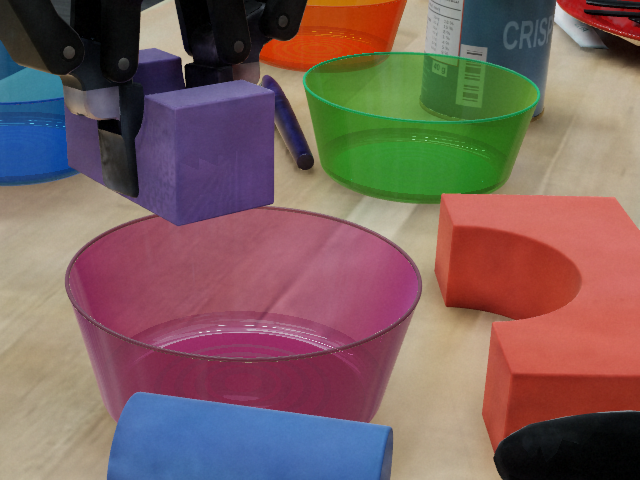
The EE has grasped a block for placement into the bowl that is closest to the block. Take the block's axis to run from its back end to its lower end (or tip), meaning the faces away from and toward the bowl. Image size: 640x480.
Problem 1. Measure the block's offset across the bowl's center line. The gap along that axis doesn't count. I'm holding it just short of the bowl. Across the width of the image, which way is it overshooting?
To the left.

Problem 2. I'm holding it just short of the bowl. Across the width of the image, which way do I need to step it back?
To the right.

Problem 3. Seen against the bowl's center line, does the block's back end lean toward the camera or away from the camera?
Away

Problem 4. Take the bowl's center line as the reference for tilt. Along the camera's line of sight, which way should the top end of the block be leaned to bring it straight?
Toward the camera

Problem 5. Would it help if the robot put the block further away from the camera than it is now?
No

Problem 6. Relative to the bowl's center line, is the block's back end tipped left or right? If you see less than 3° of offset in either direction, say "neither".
neither

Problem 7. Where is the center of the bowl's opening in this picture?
(245, 272)

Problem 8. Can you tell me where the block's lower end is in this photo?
(166, 184)

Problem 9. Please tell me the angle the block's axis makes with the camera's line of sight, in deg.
71°

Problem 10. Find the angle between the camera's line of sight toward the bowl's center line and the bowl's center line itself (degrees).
65°

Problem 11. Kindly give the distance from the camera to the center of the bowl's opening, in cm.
42.3 cm

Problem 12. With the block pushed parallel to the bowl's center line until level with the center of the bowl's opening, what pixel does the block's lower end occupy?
(167, 247)

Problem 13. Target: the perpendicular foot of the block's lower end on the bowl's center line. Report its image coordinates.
(246, 207)
